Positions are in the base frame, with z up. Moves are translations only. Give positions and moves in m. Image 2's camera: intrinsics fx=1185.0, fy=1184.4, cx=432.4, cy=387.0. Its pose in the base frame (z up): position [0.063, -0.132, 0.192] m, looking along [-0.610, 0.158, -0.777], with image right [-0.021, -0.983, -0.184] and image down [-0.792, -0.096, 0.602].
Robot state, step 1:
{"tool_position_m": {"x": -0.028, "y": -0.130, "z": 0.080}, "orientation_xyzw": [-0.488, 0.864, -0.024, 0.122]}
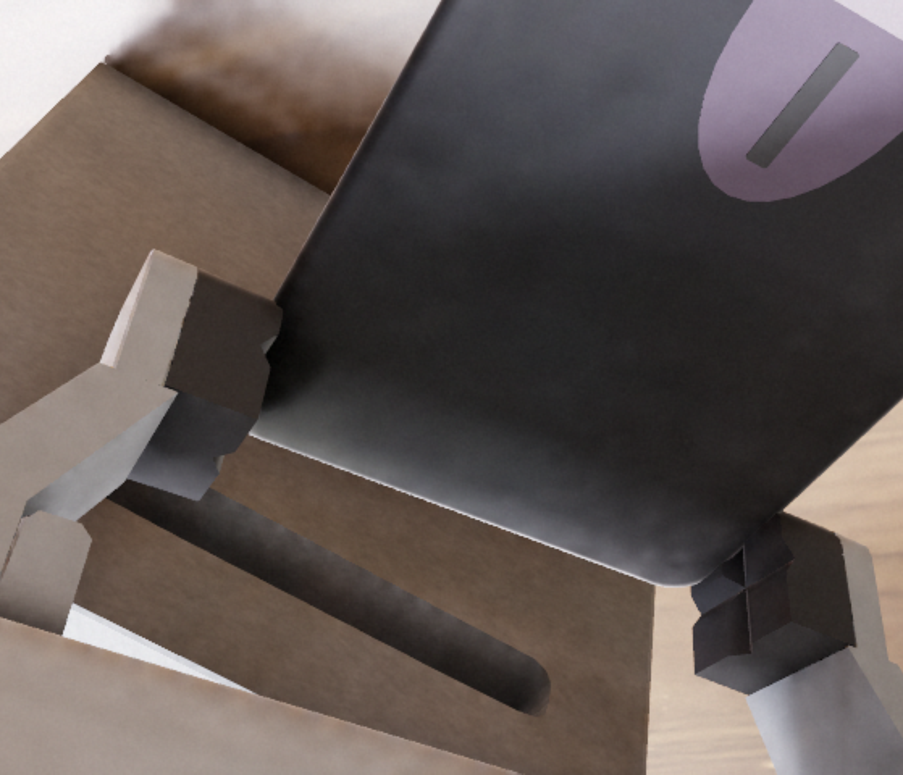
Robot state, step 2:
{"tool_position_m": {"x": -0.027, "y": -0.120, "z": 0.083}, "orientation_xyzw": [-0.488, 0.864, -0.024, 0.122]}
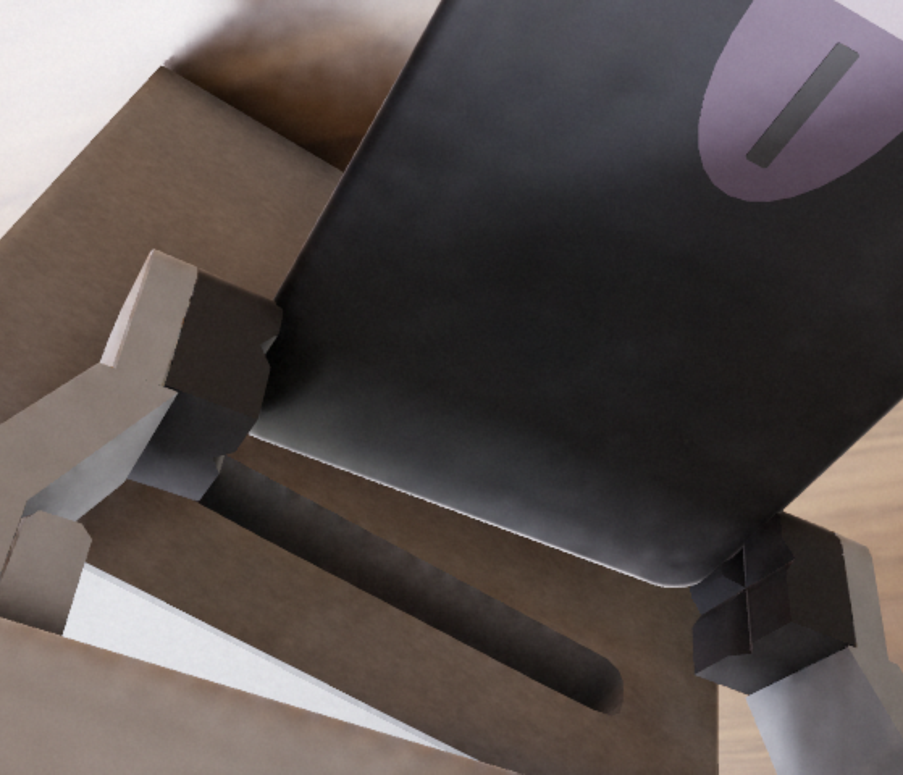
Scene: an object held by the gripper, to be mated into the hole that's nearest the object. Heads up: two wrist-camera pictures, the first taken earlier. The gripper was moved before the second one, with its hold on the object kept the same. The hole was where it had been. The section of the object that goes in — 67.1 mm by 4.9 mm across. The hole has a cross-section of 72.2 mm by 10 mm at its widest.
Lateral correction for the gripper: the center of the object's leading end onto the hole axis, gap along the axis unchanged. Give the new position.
{"x": -0.027, "y": -0.120, "z": 0.080}

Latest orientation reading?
[-0.488, 0.864, -0.024, 0.122]

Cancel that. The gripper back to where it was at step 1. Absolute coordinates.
{"x": -0.028, "y": -0.130, "z": 0.080}
